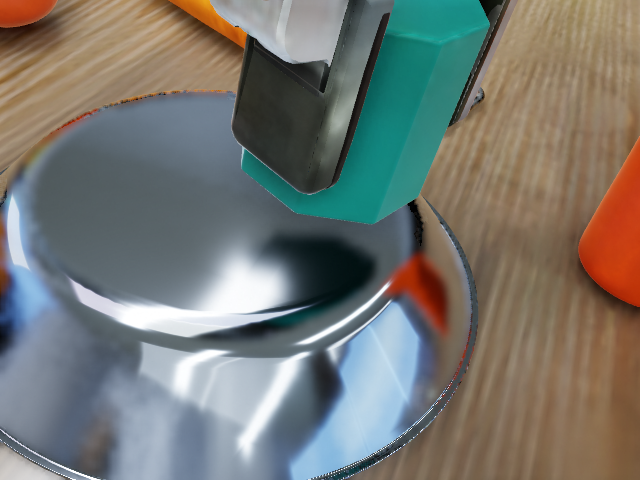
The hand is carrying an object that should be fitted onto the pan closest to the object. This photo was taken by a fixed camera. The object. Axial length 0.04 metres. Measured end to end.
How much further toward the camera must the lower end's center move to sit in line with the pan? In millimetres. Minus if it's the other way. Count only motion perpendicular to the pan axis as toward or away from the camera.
-8.9
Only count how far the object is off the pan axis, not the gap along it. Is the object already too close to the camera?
Yes
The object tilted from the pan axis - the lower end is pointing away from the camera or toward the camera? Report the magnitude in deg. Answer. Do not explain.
1° away
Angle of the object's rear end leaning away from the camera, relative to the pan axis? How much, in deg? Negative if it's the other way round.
-1
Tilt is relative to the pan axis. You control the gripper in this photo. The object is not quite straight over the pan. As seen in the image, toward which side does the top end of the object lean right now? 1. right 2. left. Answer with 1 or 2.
1
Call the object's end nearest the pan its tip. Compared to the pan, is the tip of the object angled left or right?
Left.
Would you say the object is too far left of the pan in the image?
No
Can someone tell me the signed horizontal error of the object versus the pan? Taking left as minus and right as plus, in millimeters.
+22.7 mm
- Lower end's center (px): (329, 162)
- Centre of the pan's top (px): (223, 188)
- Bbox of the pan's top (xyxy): [16, 89, 412, 336]
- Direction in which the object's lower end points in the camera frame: [-0.22, 0.72, 0.66]
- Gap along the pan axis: 17.5 mm
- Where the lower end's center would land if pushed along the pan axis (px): (318, 224)
